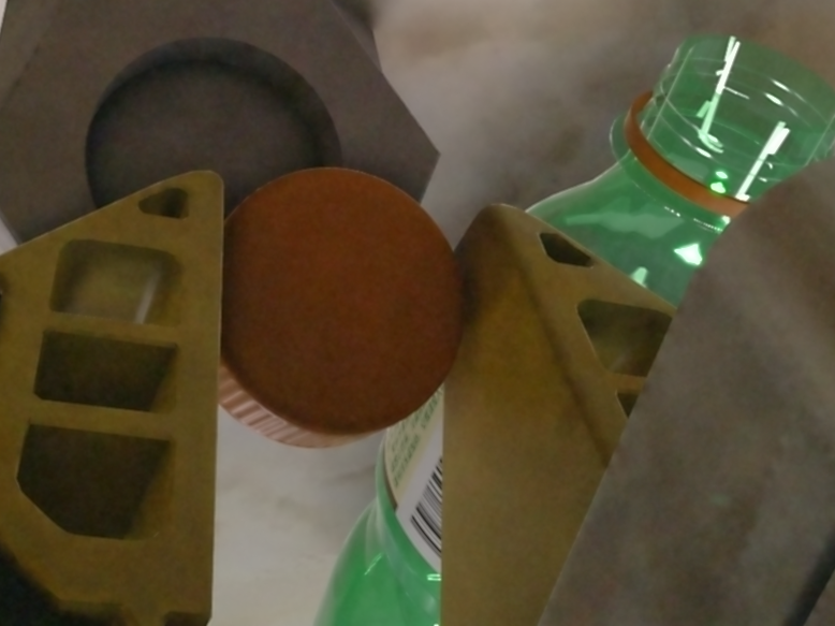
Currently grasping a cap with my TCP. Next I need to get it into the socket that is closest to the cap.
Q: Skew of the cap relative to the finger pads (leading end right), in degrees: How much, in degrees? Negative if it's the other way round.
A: -0.7
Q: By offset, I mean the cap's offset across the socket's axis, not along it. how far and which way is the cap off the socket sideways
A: 11.4 mm right
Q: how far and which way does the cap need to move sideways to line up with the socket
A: 11.4 mm left
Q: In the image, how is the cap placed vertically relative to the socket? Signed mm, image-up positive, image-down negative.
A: -18.5 mm
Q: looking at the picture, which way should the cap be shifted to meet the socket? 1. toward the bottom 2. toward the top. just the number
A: 2
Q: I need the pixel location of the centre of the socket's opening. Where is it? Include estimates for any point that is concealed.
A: (217, 159)
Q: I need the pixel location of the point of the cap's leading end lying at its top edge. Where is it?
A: (310, 191)
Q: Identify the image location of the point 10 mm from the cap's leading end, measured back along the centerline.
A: (334, 299)
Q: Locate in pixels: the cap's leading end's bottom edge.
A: (312, 448)
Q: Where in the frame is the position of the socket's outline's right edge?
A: (343, 168)
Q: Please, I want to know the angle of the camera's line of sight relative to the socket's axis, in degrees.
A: 20.4
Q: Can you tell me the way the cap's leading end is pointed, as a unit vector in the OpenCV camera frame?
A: [-0.24, 0.33, 0.91]
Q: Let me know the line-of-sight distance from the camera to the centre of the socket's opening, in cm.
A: 15.4 cm
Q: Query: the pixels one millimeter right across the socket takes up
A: 8.2
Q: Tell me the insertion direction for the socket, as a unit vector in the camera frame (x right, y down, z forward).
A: [-0.26, 0.32, 0.91]
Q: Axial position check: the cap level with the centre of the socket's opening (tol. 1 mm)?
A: Yes
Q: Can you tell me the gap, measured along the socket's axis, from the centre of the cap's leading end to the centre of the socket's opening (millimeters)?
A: 0.8
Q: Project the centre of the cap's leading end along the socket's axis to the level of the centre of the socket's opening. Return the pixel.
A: (309, 317)
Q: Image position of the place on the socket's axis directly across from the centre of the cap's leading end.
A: (218, 157)
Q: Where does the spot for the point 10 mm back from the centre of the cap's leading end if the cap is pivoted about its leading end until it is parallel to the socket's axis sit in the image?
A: (335, 300)
